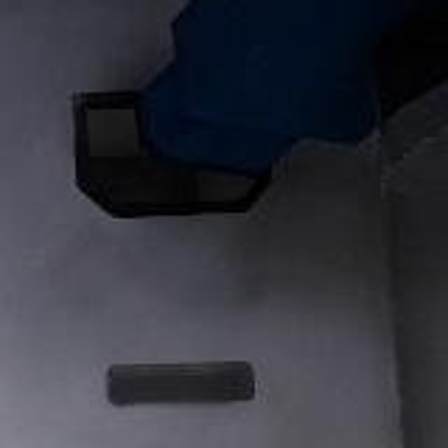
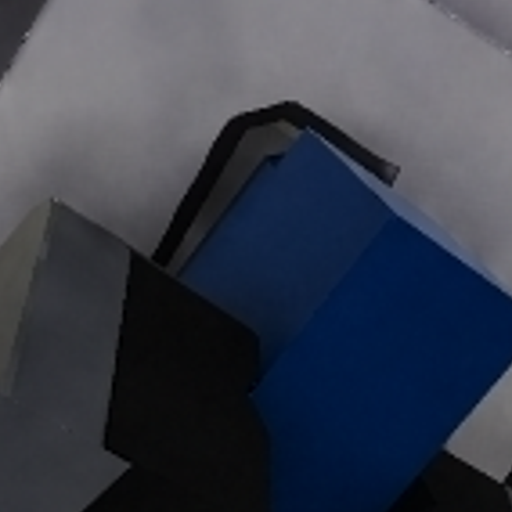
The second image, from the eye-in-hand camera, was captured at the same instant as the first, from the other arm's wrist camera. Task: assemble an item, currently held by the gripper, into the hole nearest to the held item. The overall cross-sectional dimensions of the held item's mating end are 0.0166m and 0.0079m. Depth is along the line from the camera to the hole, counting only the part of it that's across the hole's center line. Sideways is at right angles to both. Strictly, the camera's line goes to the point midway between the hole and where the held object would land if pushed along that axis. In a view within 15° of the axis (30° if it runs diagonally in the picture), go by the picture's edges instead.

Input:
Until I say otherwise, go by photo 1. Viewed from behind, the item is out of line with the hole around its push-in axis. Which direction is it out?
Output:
Clockwise

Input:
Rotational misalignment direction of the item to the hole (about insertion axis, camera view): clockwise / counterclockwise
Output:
clockwise

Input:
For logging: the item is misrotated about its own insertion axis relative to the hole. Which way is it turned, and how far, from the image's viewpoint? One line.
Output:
clockwise 4 degrees

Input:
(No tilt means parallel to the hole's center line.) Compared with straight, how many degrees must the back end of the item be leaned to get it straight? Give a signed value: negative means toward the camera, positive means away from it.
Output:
-14°

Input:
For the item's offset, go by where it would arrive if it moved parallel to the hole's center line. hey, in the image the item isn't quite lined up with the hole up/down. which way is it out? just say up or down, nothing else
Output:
down

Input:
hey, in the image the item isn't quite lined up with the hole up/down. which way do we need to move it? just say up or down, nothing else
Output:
up

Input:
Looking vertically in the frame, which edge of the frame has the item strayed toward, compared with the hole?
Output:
The bottom edge
